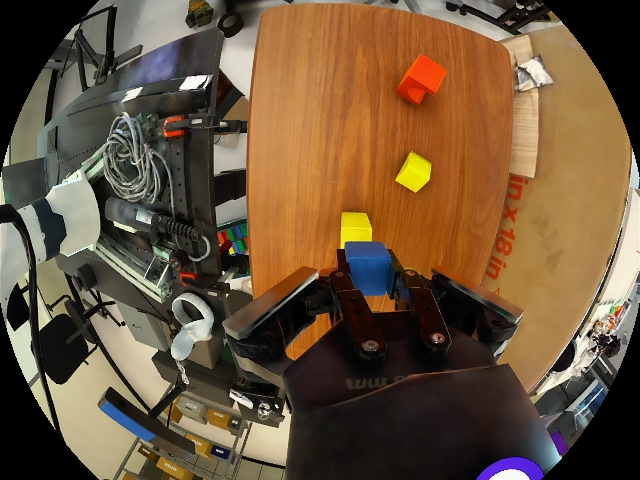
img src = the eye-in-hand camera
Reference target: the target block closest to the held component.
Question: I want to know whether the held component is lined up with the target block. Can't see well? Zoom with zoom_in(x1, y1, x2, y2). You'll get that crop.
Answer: zoom_in(290, 200, 390, 300)
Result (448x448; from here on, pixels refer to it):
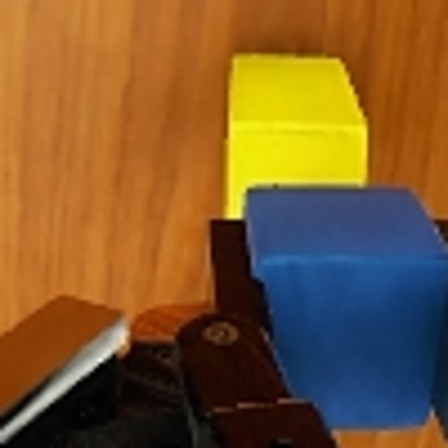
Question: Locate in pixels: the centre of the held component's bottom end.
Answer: [321, 262]
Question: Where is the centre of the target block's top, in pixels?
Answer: [296, 191]
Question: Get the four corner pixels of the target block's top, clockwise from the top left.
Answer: [228, 122], [370, 126], [360, 256], [225, 253]
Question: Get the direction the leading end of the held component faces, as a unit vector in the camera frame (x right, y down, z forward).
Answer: [0.04, -0.35, 0.94]
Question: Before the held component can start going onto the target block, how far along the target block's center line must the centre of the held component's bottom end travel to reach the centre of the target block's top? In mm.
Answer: Unclear from this far: probably 32 to 54 mm. A closer look would help.
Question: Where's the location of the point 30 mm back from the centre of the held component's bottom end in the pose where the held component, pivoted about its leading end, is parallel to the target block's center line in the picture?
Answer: [334, 348]
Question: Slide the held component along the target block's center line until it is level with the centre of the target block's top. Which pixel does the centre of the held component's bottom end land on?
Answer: [310, 189]
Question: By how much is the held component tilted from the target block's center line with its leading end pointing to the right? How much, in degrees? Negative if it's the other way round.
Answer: -4
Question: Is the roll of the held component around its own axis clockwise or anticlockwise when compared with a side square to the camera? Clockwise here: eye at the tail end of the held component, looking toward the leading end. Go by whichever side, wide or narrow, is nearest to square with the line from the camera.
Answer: Clockwise
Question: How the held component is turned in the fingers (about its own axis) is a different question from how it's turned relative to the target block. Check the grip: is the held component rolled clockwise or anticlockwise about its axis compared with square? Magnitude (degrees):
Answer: Clockwise, 1 degree
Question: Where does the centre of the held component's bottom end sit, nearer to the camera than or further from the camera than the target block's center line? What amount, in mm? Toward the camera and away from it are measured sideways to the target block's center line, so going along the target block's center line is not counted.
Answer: 0 mm
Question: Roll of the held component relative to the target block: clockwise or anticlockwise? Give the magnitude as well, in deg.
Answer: Clockwise, 1 degree
